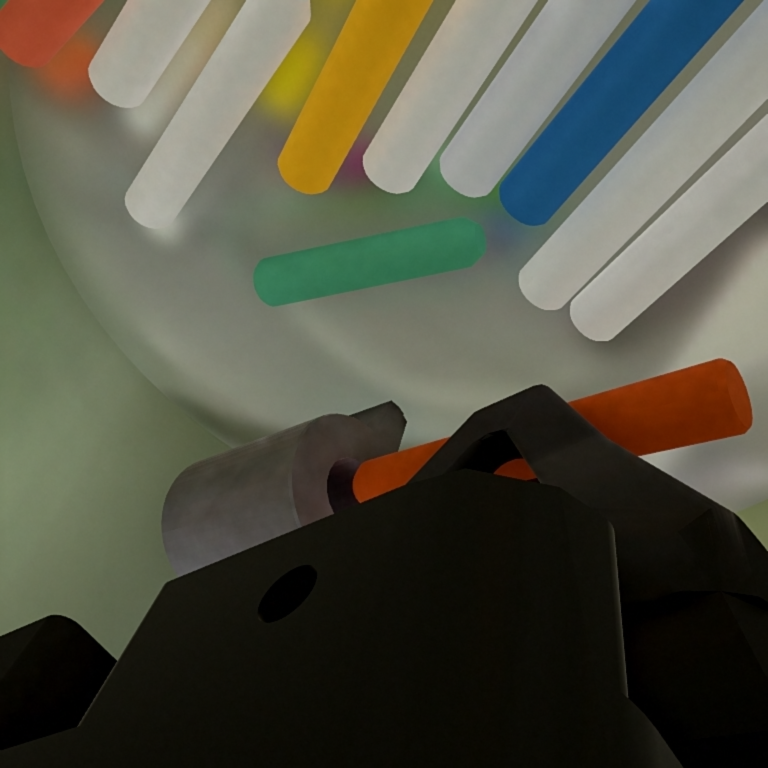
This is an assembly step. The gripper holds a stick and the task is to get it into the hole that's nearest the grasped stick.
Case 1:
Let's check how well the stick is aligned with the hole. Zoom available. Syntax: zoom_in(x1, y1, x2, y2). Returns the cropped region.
zoom_in(270, 390, 430, 550)
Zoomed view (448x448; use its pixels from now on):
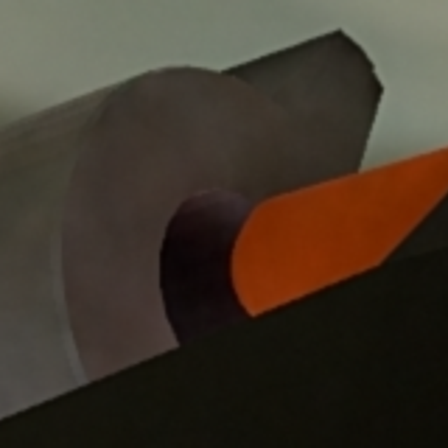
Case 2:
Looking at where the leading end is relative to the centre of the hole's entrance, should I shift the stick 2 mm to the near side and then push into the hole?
Yes. It's already straight, so go ahead.
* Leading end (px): (264, 274)
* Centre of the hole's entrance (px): (231, 288)
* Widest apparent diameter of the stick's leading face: 124 px
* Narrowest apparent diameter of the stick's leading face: 81 px
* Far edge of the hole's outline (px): (295, 271)
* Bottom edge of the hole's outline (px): (257, 389)
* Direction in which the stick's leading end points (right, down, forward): [-0.74, 0.27, 0.61]
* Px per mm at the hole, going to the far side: 9.4
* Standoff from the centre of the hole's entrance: 1 mm
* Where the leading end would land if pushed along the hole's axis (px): (250, 278)
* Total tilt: 1°
